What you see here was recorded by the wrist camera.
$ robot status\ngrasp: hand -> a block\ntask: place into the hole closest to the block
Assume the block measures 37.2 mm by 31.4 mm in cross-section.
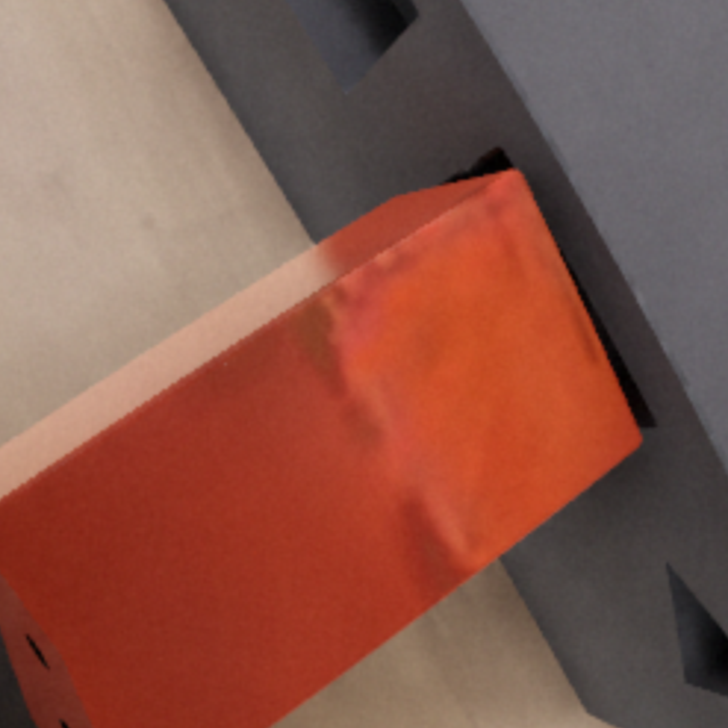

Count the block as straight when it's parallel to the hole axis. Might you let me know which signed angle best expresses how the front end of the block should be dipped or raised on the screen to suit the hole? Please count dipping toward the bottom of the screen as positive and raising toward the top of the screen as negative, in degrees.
+2°
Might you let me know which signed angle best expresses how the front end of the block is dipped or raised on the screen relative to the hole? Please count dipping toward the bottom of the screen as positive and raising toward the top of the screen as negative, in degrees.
-2°
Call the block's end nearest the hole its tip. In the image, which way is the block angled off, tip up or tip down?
Tip up
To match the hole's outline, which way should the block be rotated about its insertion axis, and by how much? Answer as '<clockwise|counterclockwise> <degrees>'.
counterclockwise 9
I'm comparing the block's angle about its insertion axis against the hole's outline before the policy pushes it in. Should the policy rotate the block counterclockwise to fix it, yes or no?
Yes.
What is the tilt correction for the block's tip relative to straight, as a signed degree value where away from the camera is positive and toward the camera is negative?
-4°
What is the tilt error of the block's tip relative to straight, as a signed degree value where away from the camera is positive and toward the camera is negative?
+4°
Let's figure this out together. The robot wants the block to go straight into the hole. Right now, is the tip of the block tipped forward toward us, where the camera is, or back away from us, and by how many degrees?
Back away from us, 4 degrees.
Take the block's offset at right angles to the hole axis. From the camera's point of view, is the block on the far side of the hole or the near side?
The near side
